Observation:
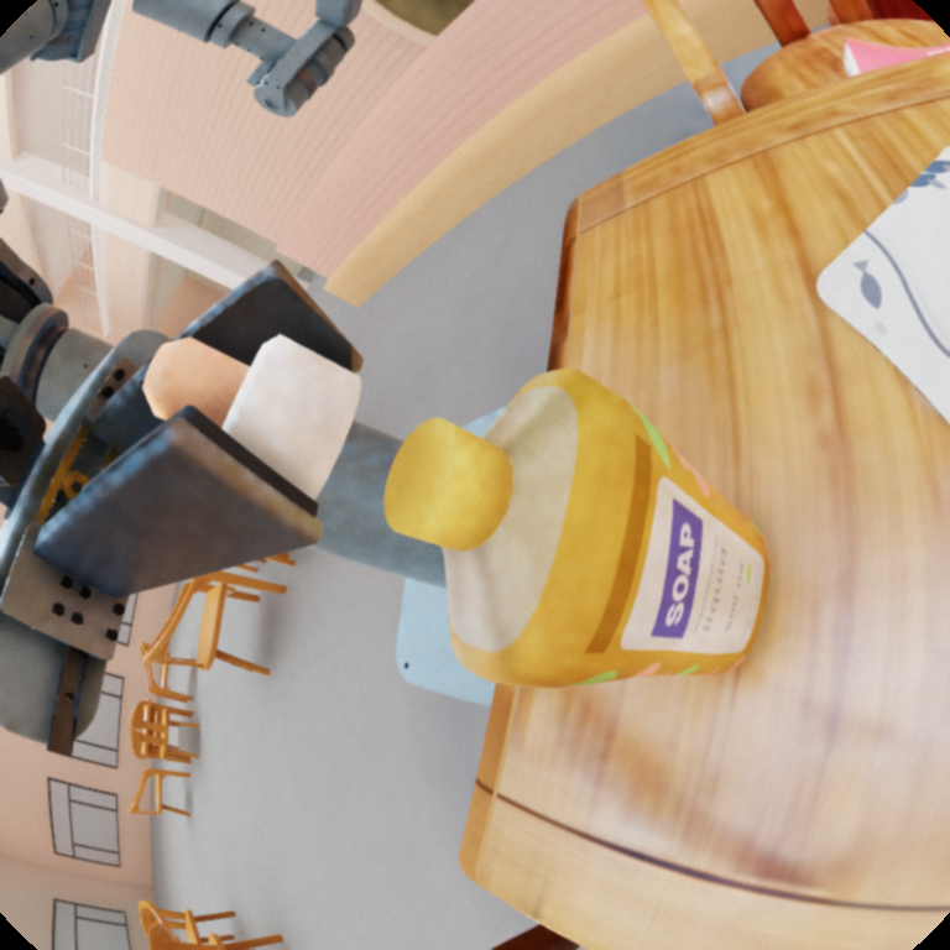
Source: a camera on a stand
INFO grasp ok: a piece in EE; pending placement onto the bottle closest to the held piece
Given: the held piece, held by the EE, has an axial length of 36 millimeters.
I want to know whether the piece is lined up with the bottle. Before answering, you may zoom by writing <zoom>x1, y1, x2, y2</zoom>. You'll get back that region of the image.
<zoom>70, 260, 540, 730</zoom>
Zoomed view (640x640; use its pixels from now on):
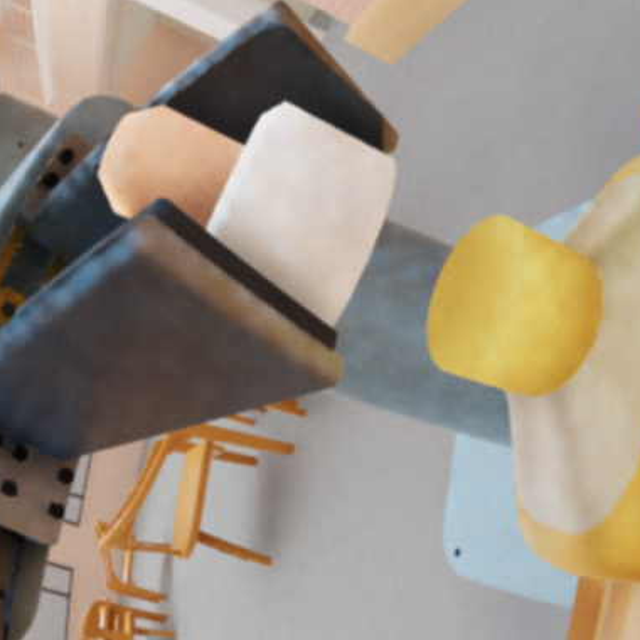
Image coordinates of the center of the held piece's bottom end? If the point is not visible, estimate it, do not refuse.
(341, 254)
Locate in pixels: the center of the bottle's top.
(471, 292)
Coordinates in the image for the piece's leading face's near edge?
(365, 266)
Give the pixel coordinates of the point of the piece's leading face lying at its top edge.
(387, 156)
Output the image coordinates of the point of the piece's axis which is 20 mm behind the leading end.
(215, 195)
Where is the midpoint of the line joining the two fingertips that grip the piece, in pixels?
(296, 173)
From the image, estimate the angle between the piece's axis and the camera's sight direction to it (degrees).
78
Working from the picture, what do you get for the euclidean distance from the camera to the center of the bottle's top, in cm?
9.1 cm
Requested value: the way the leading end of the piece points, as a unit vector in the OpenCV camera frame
[0.76, 0.38, 0.52]
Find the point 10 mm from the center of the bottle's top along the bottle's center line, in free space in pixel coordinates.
(414, 268)
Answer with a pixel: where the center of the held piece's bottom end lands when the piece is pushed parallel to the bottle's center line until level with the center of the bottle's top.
(452, 299)
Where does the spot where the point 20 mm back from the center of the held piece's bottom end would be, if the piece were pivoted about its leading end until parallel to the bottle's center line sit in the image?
(212, 201)
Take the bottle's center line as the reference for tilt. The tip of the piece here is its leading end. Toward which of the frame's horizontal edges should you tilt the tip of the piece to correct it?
Toward the top edge
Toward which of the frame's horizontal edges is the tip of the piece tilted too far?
Toward the bottom edge
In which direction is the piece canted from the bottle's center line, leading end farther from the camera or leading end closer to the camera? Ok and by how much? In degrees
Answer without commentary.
5° closer
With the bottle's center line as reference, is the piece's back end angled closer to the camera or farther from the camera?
farther
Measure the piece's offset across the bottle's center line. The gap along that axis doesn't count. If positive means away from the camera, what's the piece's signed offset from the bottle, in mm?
+5 mm
